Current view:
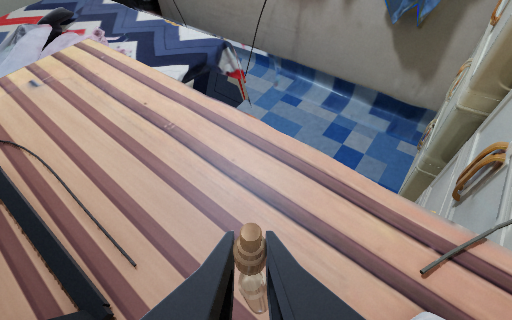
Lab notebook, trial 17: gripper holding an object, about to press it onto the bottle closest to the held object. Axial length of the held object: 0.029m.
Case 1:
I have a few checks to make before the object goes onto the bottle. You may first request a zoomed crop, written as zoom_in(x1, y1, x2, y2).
zoom_in(190, 200, 290, 300)
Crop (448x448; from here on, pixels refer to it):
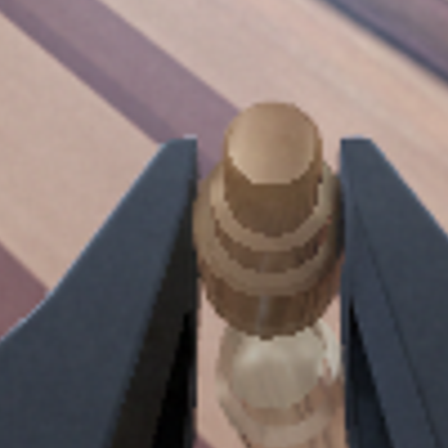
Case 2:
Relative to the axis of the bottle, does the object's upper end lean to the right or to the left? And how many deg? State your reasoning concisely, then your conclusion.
Bottom at x=271, y=263
20 mm back along its center line: x=271, y=186
If it were straight, that would be at x=250, y=193
The difference has a component of 21.0 px to the right
At about 11.88 px/mm, that's 21.0 / 11.88 = 1.8 mm
Its upper end leans asin(1.8 / 20) = 5° that way, so its bottom points to the left
Answer: 5° right
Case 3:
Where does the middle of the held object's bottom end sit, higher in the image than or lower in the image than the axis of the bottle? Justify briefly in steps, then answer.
Bottom at x=271, y=263, bottle at x=272, y=349
Gap along the axis ≈ 5.7 mm
Pushed straight on, it lands at x=276, y=279
Its miss has a component of 70.5 px toward the top of the picture
Scale that way ≈ 10.6 px/mm
Offset = 70.5 / 10.6 = 6.7 mm
Answer: Higher
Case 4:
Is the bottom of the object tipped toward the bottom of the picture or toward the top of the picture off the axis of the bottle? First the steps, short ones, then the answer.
Bottom at x=271, y=263
20 mm back along its center line: x=271, y=186
If it were straight, that would be at x=250, y=193
The difference has a component of 6.7 px toward the top of the picture
At about 11.84 px/mm, that's 6.7 / 11.84 = 0.6 mm
Its upper end leans asin(0.6 / 20) = 2° that way, so its bottom points toward the bottom of the picture
Answer: Down
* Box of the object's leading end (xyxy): [200, 193, 342, 338]
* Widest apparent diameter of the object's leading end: 146 px
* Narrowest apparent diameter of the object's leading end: 141 px
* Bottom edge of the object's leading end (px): x=270, y=339
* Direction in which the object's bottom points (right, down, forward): [-0.02, 0.62, 0.78]
